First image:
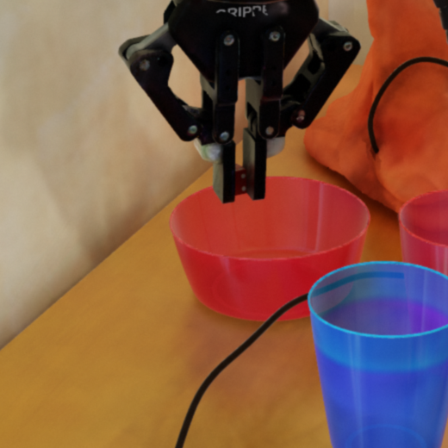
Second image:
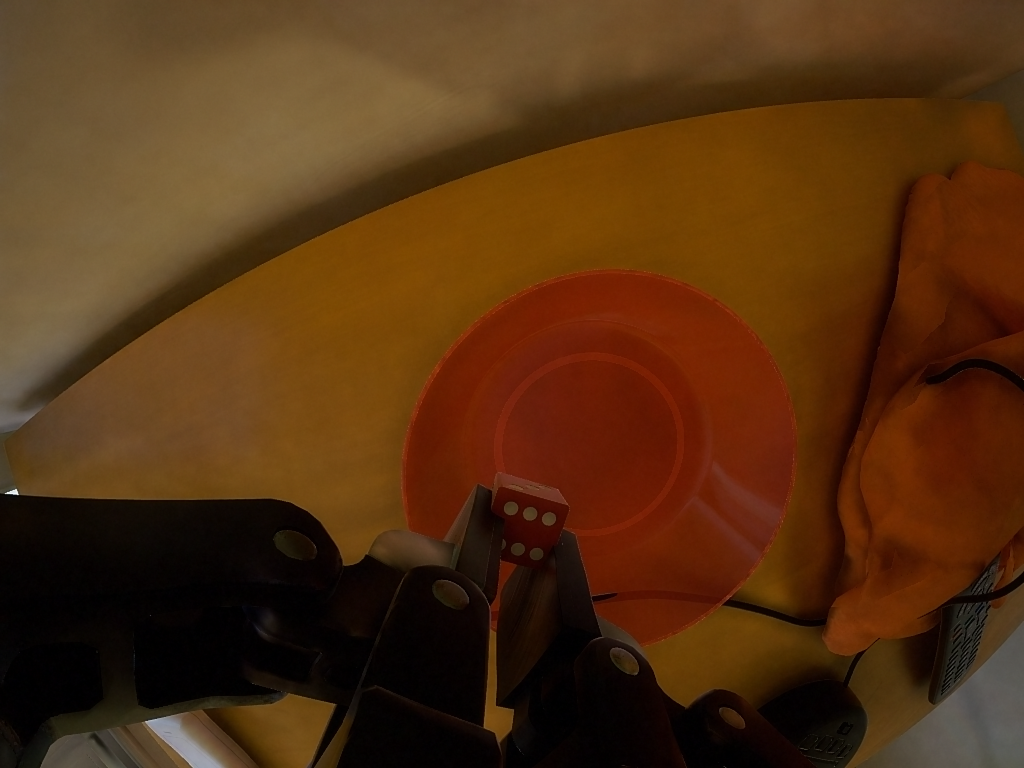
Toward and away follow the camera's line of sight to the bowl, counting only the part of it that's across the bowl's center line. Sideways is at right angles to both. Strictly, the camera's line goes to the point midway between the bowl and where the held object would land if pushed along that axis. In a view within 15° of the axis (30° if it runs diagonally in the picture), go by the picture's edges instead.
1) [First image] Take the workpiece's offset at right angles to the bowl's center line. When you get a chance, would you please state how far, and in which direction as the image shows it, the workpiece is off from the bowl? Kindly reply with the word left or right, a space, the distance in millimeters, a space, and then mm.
left 21.3 mm
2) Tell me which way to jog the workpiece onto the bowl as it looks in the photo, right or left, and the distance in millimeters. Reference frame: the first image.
Right, 21.3 millimeters
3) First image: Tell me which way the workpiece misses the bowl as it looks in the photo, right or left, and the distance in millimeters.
Left, 21.3 millimeters
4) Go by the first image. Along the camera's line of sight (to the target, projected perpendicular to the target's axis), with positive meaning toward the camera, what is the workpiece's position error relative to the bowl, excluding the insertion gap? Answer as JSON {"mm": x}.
{"mm": 18.5}
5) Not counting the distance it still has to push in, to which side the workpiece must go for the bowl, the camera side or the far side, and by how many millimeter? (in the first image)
To the far side, 18.5 mm.
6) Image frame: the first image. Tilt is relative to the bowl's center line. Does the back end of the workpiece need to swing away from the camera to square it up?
No
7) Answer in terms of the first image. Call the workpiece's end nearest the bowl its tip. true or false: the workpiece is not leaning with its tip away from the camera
true
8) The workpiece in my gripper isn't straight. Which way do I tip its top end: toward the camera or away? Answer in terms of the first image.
Toward the camera.
